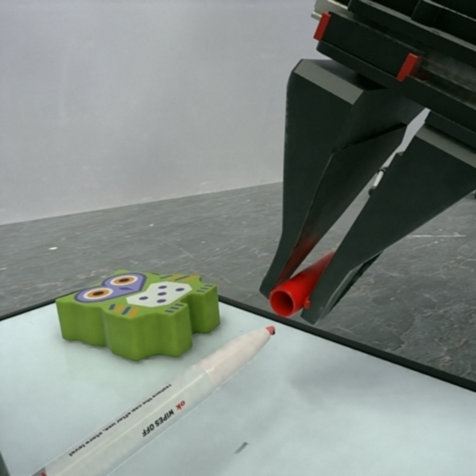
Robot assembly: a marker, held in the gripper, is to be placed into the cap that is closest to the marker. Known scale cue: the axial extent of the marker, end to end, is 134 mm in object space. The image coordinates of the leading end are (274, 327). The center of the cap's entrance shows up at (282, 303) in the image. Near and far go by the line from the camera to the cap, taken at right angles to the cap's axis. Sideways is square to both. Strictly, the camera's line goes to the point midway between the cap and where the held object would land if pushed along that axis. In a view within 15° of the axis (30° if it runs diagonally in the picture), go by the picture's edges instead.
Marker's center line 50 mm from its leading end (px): (152, 416)
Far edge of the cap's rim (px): (274, 309)
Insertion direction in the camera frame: [0.59, -0.28, 0.76]
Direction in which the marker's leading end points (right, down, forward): [0.67, -0.33, 0.67]
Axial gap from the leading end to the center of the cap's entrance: 10.2 mm
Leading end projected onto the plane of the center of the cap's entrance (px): (290, 315)
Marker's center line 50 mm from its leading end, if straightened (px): (164, 410)
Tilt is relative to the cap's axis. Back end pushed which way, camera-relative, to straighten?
Toward the camera.
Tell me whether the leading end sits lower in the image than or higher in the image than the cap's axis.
Lower
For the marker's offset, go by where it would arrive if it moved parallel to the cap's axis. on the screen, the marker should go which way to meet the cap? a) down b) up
b
